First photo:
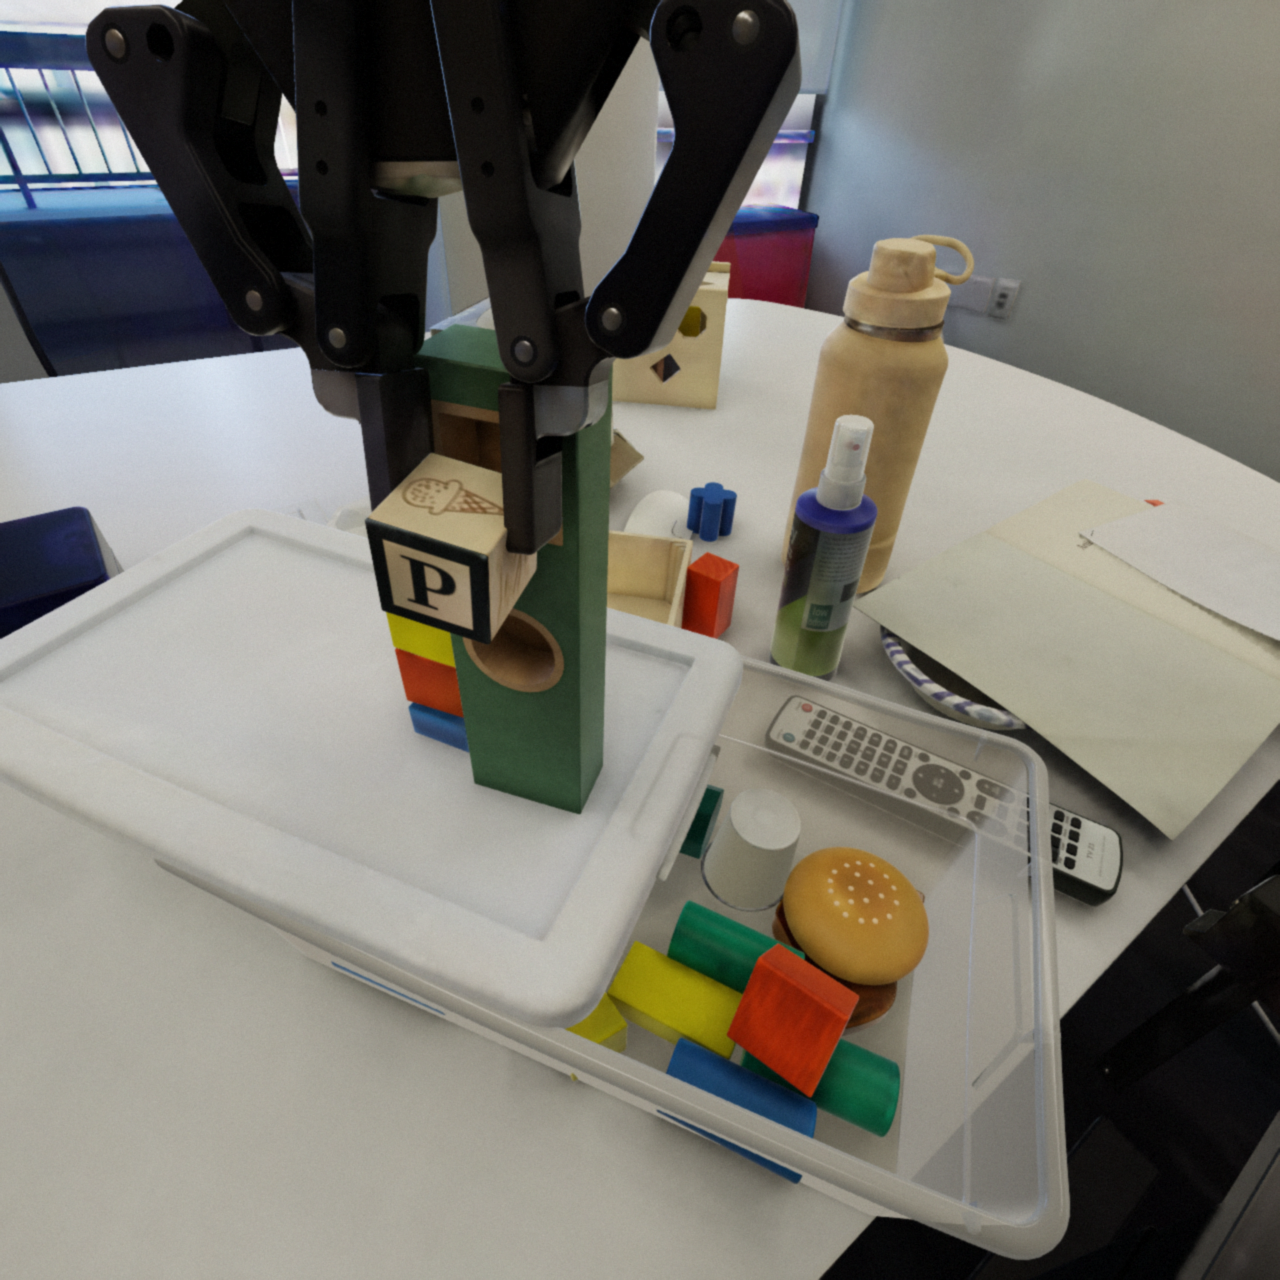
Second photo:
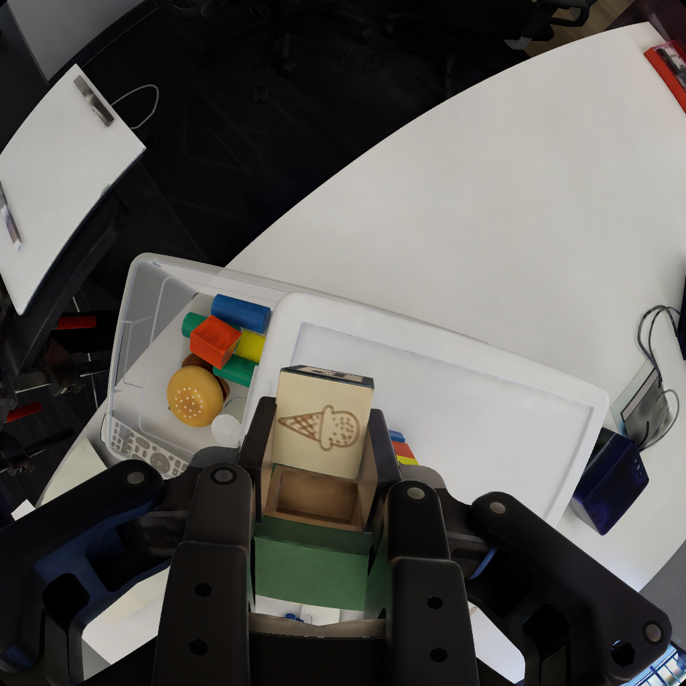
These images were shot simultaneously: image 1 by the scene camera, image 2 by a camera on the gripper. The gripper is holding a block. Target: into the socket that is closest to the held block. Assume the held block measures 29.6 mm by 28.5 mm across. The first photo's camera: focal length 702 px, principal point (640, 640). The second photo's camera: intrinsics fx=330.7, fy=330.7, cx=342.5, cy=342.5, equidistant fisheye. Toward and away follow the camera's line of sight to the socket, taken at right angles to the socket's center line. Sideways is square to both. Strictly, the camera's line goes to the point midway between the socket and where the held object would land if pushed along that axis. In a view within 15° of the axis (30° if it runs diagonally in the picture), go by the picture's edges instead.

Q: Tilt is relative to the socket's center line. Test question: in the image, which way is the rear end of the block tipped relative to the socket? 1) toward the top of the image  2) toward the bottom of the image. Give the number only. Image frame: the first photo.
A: 2
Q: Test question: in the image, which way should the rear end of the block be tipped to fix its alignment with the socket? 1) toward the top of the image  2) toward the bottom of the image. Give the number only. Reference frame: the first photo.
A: 1
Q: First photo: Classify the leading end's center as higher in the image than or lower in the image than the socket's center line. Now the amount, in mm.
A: lower, 5 mm
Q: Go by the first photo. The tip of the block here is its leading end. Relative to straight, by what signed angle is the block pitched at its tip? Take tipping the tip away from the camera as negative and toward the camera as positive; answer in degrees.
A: +3.0°
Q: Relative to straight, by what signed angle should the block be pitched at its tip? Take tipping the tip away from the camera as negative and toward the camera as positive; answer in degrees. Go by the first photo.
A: -3.0°
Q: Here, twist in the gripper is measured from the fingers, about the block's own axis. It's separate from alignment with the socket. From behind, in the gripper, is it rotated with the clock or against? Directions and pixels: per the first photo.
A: with
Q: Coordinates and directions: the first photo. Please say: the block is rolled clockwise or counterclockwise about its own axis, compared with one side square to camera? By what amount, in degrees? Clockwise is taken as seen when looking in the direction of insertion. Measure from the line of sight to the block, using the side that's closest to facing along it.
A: counterclockwise, 30.1 degrees
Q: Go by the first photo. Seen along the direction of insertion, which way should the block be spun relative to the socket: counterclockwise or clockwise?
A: It should be spun counterclockwise.
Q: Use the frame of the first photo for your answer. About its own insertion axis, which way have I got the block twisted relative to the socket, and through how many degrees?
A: Clockwise, through 6.7 degrees.
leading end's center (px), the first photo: (486, 513)
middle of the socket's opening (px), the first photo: (496, 475)
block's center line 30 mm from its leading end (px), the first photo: (430, 583)
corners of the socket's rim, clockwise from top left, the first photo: (437, 412), (548, 432), (551, 534), (451, 512)
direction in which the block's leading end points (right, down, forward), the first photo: [0.29, -0.67, 0.68]
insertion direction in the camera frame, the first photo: [0.30, -0.61, 0.74]
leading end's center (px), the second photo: (317, 458)
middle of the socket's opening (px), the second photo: (319, 496)
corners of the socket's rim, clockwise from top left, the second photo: (283, 469), (360, 483), (365, 527), (268, 510)
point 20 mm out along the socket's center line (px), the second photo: (329, 447)
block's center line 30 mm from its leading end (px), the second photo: (332, 376)
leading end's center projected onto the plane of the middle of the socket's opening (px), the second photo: (311, 489)
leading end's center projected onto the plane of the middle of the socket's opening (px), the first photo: (508, 490)
